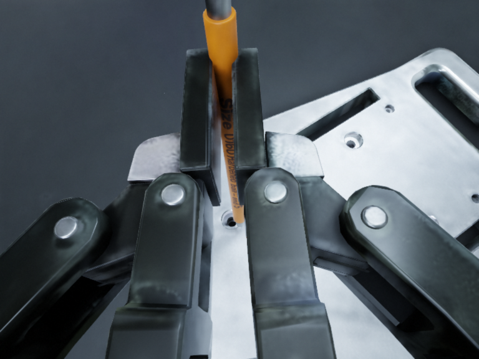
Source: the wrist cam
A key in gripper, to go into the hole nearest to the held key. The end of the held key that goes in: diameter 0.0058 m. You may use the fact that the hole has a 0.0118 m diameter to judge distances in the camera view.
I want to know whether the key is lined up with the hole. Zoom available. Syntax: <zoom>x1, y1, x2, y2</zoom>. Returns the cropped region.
<zoom>210, 170, 310, 270</zoom>
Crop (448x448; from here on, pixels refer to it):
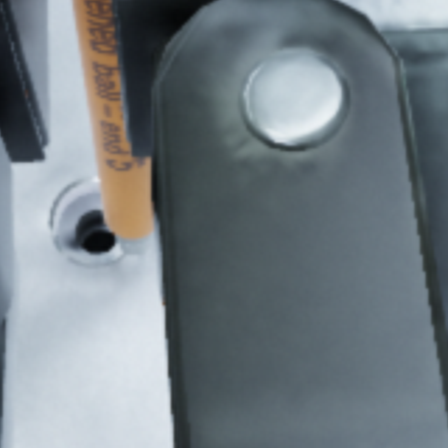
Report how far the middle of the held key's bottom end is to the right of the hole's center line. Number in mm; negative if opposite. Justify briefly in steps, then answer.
Lower end at [135, 242], hole at [94, 221]
Gap along the axis ≈ 3.1 mm
Pushed straight in, it lands at [136, 246]
Its miss has a component of 41.7 px to the right
Scale that way ≈ 7.11 px/mm
Offset = 41.7 / 7.11 = 5.9 mm
=> +5.9
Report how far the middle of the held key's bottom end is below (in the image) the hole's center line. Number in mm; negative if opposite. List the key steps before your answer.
Lower end at [135, 242], hole at [94, 221]
Gap along the axis ≈ 3.1 mm
Pushed straight in, it lands at [136, 246]
Its miss has a component of 25.3 px toward the bottom of the picture
Scale that way ≈ 7.01 px/mm
Offset = 25.3 / 7.01 = 3.6 mm
=> +3.6
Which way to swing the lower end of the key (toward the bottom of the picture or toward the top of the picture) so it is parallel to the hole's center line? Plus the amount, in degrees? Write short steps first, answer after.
Lower end at [135, 242]
50 mm back along its center line: [118, 81]
If it were straight, that would be at [123, 141]
The difference has a component of 62.3 px toward the top of the picture
At about 9.0 px/mm, that's 62.3 / 9.0 = 6.9 mm
Its back end leans asin(6.9 / 50) = 8° that way, so its lower end points toward the bottom of the picture
=> 8 deg up
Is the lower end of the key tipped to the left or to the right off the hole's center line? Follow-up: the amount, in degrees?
1 deg right
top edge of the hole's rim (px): [95, 180]
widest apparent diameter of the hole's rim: 84 px
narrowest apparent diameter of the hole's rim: 82 px
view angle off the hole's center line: 13 deg
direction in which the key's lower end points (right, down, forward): [0.04, 0.47, 0.88]
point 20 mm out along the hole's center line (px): [86, 186]
